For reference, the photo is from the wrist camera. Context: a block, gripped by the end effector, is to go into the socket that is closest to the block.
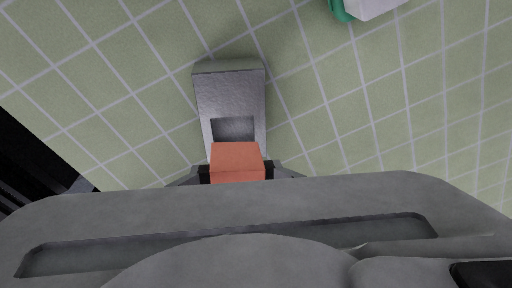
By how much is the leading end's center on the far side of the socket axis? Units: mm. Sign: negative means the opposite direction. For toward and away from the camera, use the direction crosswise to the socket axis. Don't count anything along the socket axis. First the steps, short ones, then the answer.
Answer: Leading end at (235, 161), socket at (233, 135)
Gap along the axis ≈ 35.2 mm
Pushed straight in, it lands at (233, 137)
Its miss has a component of 1.9 px away from the camera
Scale that way ≈ 0.97 px/mm
Offset = 1.9 / 0.97 = 2.0 mm
=> +2.0
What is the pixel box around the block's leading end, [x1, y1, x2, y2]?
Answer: [210, 140, 258, 180]
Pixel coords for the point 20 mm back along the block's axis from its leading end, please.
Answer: (236, 177)
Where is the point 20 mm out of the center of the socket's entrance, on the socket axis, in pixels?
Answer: (234, 148)
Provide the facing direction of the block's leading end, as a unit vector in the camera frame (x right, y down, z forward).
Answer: [-0.10, -0.53, 0.84]
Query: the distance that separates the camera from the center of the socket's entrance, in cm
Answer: 22.2 cm
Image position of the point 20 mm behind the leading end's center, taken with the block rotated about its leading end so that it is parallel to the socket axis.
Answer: (236, 178)
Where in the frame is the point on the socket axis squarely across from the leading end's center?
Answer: (235, 159)
